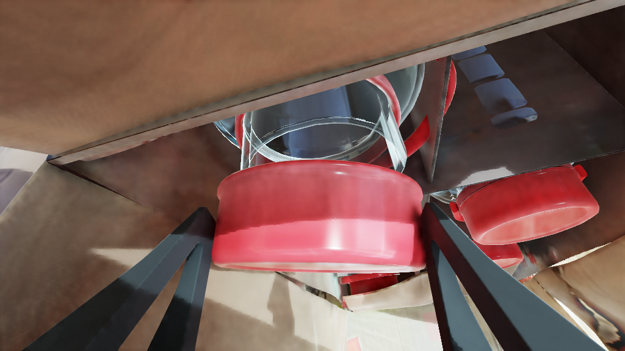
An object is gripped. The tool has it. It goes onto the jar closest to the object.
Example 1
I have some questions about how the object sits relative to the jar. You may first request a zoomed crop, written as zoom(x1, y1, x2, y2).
zoom(140, 31, 460, 351)
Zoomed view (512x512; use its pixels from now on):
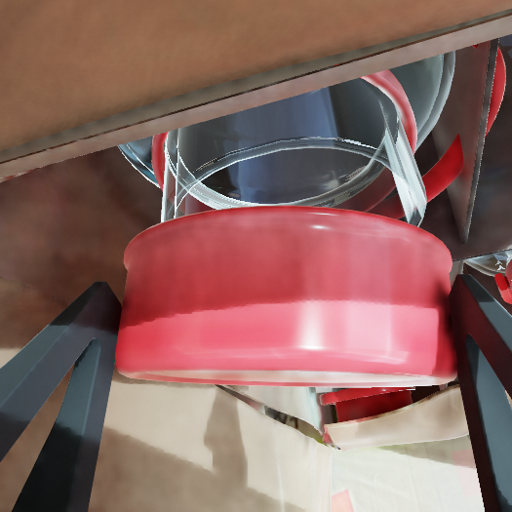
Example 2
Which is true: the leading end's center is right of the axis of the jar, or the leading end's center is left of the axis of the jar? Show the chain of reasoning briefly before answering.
Leading end at (286, 271), jar at (294, 235)
Gap along the axis ≈ 15.3 mm
Pushed straight on, it lands at (282, 235)
Its miss has a component of 12.3 px left
Scale that way ≈ 2.65 px/mm
Offset = 12.3 / 2.65 = 4.6 mm
So: Left
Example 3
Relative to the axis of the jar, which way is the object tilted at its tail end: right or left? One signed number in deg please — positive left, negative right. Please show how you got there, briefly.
Leading end at (286, 271)
30 mm back along its center line: (285, 358)
If it were straight, that would be at (295, 355)
The difference has a component of 11.3 px left
At about 3.08 px/mm, that's 11.3 / 3.08 = 3.7 mm
Its tail end leans asin(3.7 / 30) = 7° that way, so its leading end points right
So: 7
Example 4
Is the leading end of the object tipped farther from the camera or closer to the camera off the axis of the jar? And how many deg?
Closer, 10°
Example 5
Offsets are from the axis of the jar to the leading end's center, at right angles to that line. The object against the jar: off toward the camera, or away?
toward the camera
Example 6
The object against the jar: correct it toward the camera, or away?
away
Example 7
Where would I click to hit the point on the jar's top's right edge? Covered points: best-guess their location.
(424, 219)
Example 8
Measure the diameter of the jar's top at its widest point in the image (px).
266 px
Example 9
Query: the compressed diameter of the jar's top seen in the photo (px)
145 px
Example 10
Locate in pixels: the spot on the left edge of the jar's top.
(166, 251)
